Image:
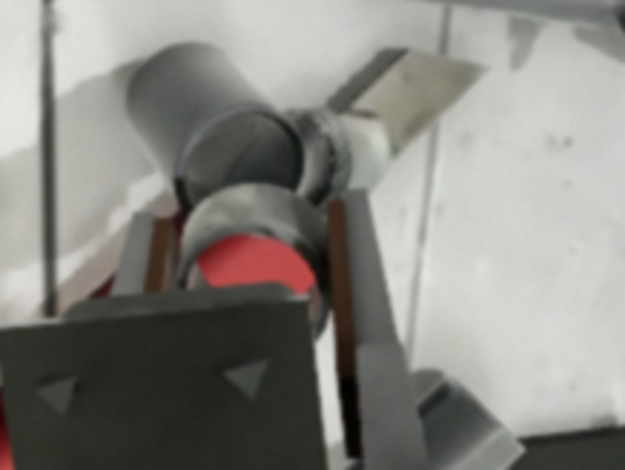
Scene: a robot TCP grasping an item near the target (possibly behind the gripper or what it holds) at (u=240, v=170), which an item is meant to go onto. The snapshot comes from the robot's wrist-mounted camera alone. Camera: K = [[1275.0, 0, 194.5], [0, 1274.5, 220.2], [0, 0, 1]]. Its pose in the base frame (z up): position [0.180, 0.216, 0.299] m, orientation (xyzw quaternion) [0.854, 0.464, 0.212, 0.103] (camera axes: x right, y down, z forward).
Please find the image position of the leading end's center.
(258, 250)

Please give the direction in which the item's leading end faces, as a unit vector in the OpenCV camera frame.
[0.09, -0.37, 0.93]

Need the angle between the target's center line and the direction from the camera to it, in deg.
26.8°

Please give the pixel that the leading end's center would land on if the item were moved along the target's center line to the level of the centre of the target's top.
(235, 220)

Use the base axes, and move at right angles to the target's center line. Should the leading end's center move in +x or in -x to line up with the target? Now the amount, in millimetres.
-x, 8.0 mm

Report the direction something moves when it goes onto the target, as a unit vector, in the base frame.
[0.00, 0.00, -1.00]

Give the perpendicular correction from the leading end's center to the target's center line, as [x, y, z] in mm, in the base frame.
[-8.0, 5.7, 0.0]

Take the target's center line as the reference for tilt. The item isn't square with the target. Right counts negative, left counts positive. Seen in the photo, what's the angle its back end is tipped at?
20.9°

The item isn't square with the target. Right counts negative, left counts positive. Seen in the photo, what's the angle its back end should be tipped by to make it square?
-20.9°

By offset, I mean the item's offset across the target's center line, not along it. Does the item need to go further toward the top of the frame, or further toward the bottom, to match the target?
Further toward the top

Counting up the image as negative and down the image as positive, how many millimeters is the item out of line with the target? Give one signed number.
+9.7 mm

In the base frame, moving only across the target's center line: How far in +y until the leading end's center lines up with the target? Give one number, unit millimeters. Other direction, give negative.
5.7

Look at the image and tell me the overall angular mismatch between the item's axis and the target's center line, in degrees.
20.9°
